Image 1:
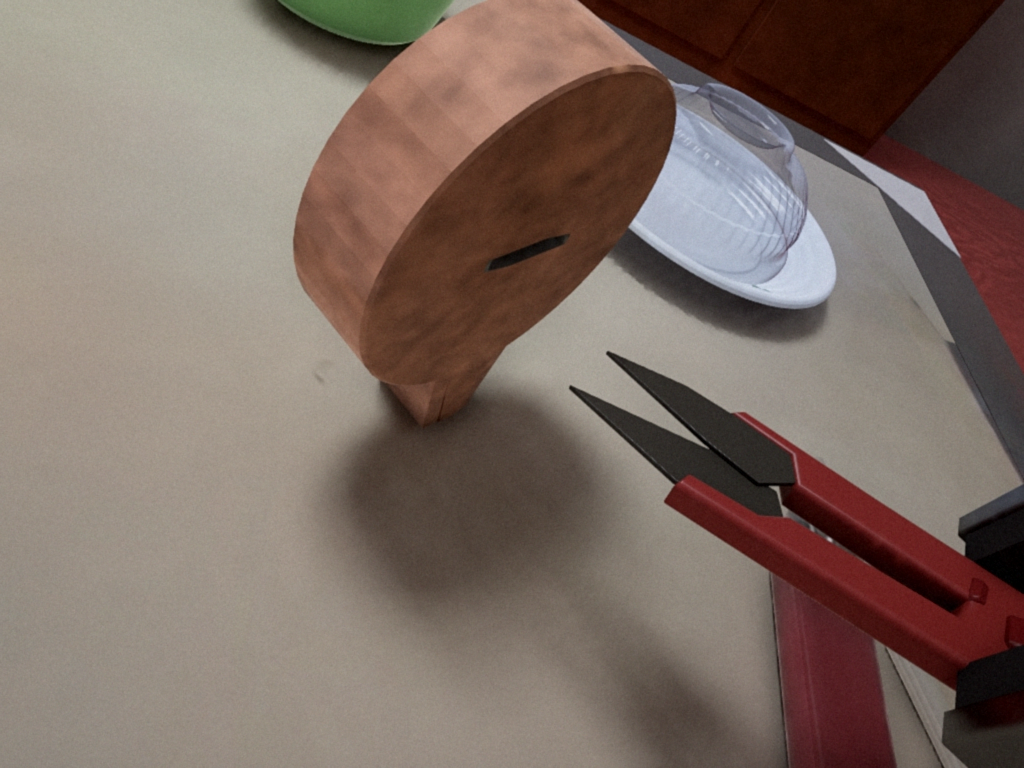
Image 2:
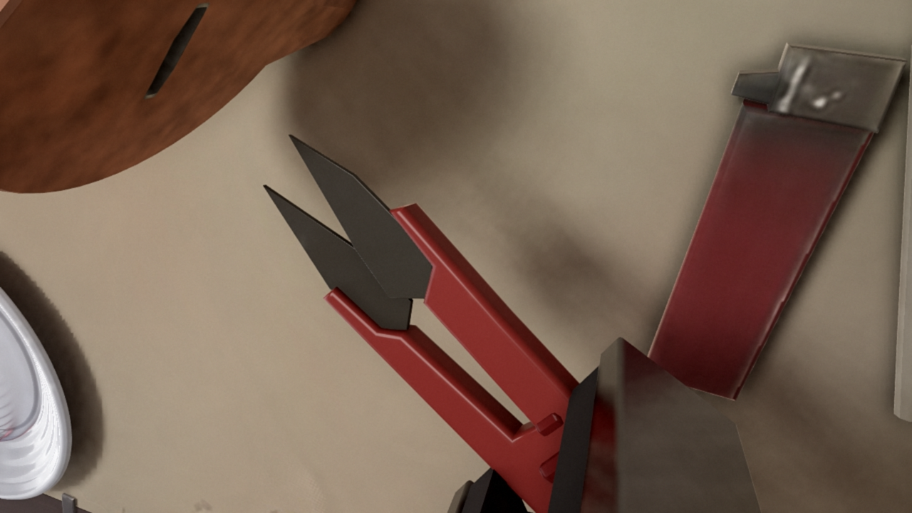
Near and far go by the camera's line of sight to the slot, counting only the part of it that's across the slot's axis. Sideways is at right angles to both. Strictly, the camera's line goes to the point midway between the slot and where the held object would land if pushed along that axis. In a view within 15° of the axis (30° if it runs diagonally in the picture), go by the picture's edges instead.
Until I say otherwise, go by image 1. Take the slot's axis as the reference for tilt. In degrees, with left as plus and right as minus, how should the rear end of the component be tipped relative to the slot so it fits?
+13.7°
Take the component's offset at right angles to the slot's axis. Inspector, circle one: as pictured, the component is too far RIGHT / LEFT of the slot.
Left
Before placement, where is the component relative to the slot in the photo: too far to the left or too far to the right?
It's too far to the left.
